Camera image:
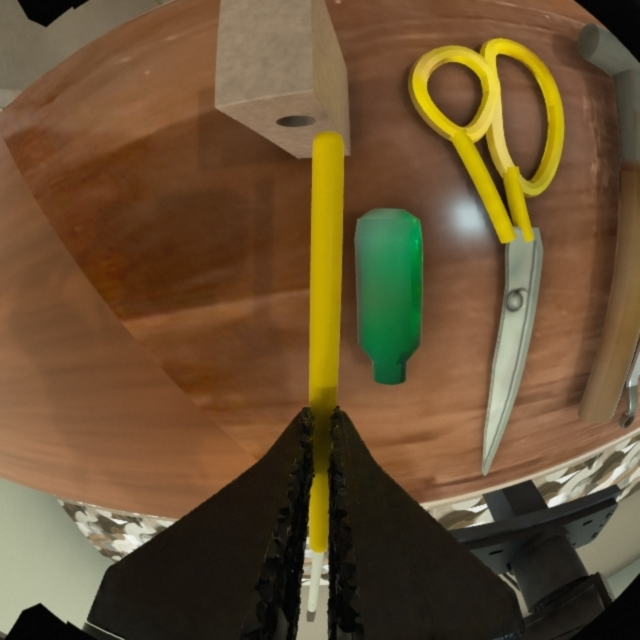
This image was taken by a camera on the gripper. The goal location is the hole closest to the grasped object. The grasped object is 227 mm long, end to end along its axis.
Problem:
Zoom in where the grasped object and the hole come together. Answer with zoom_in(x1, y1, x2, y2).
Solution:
zoom_in(220, 60, 420, 260)
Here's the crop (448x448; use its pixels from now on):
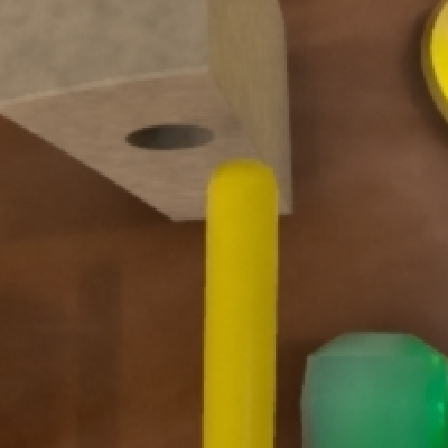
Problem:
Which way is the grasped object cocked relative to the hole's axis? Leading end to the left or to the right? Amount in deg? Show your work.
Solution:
Leading end at (243, 164)
20 mm back along its center line: (238, 329)
If it were straight, that would be at (248, 330)
The difference has a component of 10.4 px to the left
At about 8.78 px/mm, that's 10.4 / 8.78 = 1.2 mm
Its rear end leans asin(1.2 / 20) = 3° that way, so its leading end points to the right
=> Right, 3°
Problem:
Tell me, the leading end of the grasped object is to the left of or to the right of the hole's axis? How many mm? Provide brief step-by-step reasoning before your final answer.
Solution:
Leading end at (243, 164), hole at (170, 137)
Gap along the axis ≈ 5.8 mm
Pushed straight in, it lands at (241, 119)
Its miss has a component of 71.8 px to the right
Scale that way ≈ 8.35 px/mm
Offset = 71.8 / 8.35 = 8.6 mm
=> Right, 8.6 mm
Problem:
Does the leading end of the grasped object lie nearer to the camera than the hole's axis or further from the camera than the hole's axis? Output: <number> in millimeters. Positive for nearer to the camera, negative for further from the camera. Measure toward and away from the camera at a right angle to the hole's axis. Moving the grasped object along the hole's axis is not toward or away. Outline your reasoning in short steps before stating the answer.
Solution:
Leading end at (243, 164), hole at (170, 137)
Gap along the axis ≈ 5.8 mm
Pushed straight in, it lands at (241, 119)
Its miss has a component of 16.3 px nearer to the camera
Scale that way ≈ 2.49 px/mm
Offset = 16.3 / 2.49 = 6.5 mm
=> 6.5
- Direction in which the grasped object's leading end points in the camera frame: [0.03, -0.97, -0.24]
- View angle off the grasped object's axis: 70°
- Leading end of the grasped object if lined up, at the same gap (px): (171, 180)
